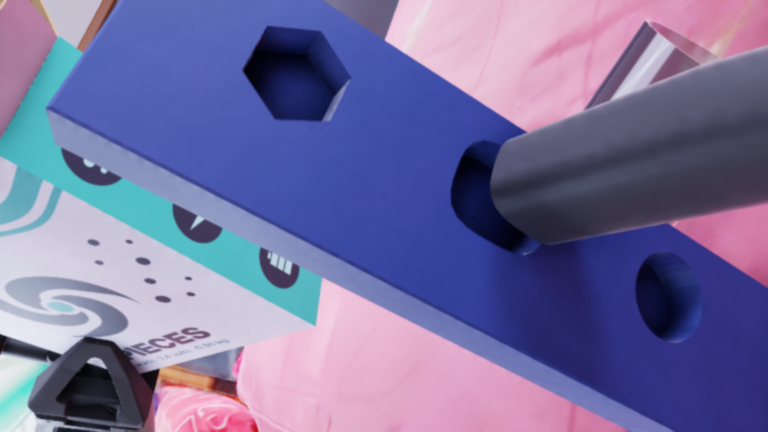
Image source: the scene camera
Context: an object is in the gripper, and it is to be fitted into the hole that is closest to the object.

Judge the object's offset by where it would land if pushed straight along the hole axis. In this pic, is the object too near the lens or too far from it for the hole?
Too far

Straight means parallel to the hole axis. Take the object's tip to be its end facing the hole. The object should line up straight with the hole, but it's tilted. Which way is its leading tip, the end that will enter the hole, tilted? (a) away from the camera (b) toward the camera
b

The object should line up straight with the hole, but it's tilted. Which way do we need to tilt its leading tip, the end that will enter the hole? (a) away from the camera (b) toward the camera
a

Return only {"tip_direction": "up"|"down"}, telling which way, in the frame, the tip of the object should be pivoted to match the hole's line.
{"tip_direction": "down"}

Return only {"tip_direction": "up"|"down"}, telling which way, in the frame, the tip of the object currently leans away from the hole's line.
{"tip_direction": "up"}
